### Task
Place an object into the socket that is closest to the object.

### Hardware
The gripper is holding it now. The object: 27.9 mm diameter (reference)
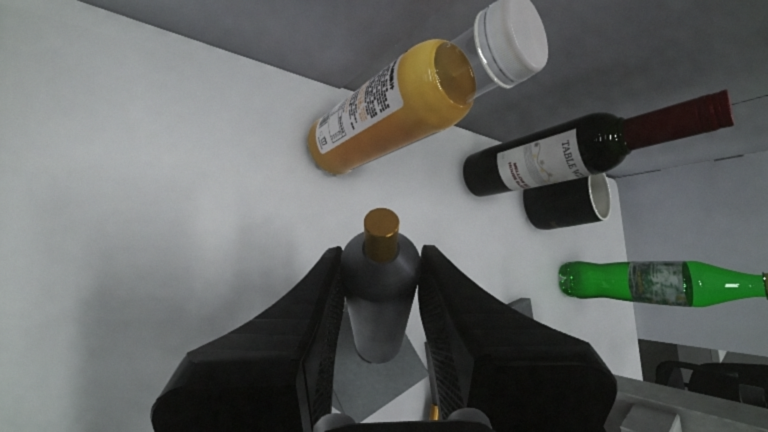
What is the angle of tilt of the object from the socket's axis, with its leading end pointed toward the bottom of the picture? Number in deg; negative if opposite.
+9
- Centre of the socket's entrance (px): (374, 340)
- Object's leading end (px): (378, 338)
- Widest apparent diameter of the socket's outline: 44 px
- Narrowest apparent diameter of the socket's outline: 41 px
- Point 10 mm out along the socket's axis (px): (374, 339)
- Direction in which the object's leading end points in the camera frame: [-0.02, 0.58, 0.82]
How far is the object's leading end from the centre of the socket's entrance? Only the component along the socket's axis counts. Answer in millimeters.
Unclear from nearly end-on: about 17 to 42 mm. A look from the side would settle it.
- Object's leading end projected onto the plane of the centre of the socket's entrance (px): (376, 343)
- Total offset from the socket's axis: 3 mm
